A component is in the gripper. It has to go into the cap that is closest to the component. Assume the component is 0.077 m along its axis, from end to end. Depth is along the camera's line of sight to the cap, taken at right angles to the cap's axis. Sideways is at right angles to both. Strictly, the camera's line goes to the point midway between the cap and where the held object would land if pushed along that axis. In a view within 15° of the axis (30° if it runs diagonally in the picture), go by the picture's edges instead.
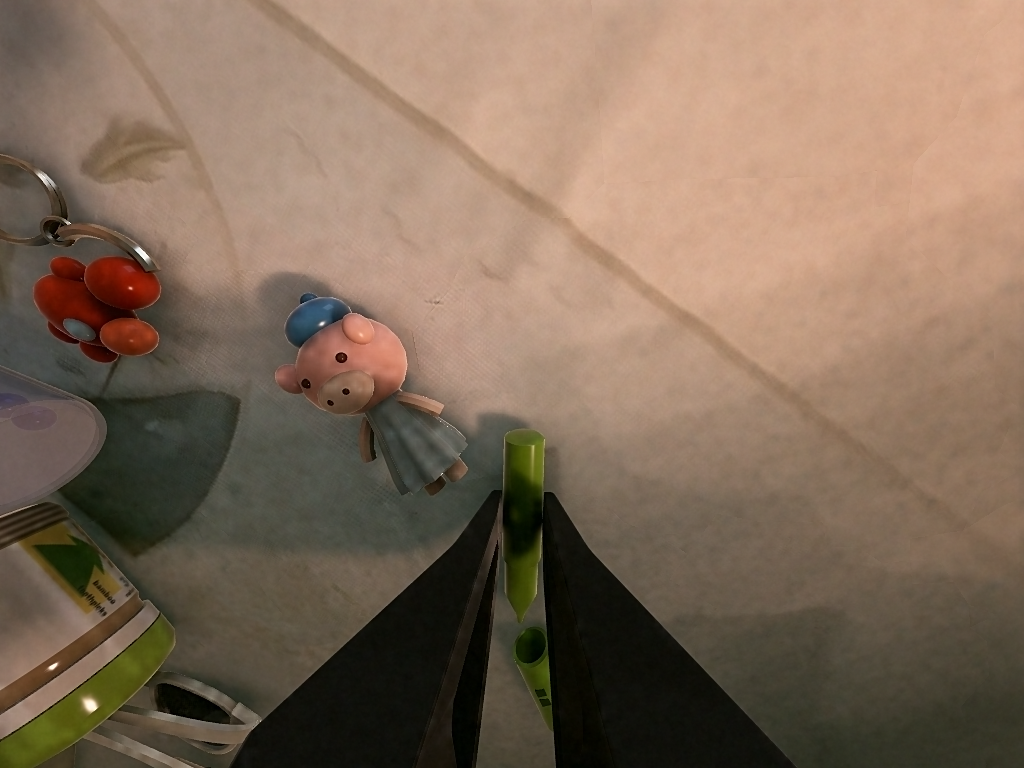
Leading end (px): x=519, y=621
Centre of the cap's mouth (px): x=530, y=645
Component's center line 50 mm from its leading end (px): x=522, y=507
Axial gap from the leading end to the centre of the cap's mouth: 13 mm
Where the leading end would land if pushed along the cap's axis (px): x=531, y=645
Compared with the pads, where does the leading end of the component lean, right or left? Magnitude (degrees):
0°
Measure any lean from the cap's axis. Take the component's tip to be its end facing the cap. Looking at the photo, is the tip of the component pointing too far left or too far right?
It's pointing too far left.
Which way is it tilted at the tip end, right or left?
left
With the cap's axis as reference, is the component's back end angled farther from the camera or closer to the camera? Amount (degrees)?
Closer, 10°
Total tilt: 22°
